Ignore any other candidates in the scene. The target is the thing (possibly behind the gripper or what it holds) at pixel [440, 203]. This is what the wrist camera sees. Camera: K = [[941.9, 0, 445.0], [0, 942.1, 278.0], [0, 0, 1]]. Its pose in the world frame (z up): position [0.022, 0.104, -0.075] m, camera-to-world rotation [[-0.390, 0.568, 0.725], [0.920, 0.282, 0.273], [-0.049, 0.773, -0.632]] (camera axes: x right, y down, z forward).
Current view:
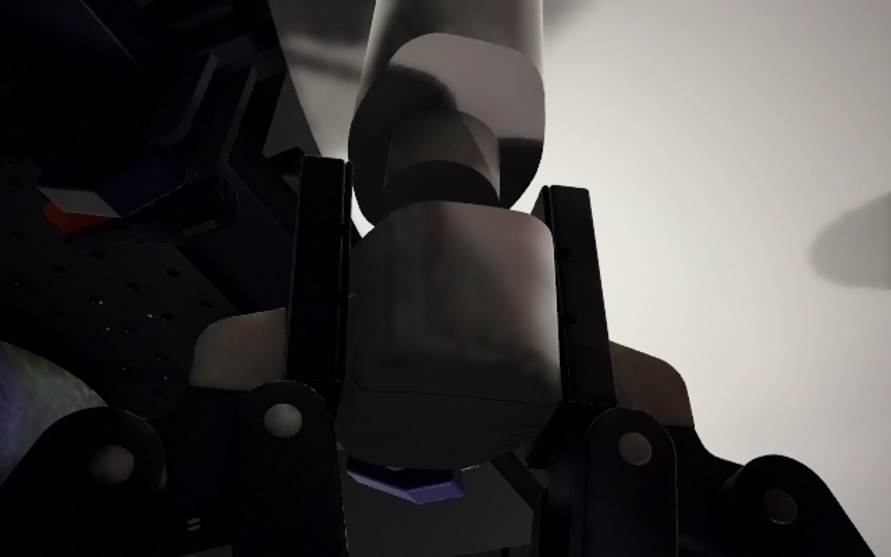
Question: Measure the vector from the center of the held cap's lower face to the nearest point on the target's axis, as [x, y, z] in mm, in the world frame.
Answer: [-2.2, -1.9, 0.0]
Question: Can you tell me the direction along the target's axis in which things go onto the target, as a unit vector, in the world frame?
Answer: [0.00, 0.00, -1.00]
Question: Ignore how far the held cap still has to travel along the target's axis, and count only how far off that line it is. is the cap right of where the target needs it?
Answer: yes
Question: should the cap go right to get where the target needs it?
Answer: no
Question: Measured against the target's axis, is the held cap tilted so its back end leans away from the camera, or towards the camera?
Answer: Away
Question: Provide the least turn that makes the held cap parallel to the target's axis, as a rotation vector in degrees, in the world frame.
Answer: [7, -9, 0]
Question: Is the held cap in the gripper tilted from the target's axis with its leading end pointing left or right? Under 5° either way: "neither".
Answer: neither
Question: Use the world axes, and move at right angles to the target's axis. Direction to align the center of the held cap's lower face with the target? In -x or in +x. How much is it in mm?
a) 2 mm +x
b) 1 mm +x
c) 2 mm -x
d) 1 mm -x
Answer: c
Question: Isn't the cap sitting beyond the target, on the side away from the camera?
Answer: Yes
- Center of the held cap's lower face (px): (442, 285)
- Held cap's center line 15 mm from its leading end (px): (441, 380)
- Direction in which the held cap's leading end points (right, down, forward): [0.00, -0.88, 0.48]
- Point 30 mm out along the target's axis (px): (428, 365)
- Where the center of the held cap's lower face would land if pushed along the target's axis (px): (446, 215)
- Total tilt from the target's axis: 11°
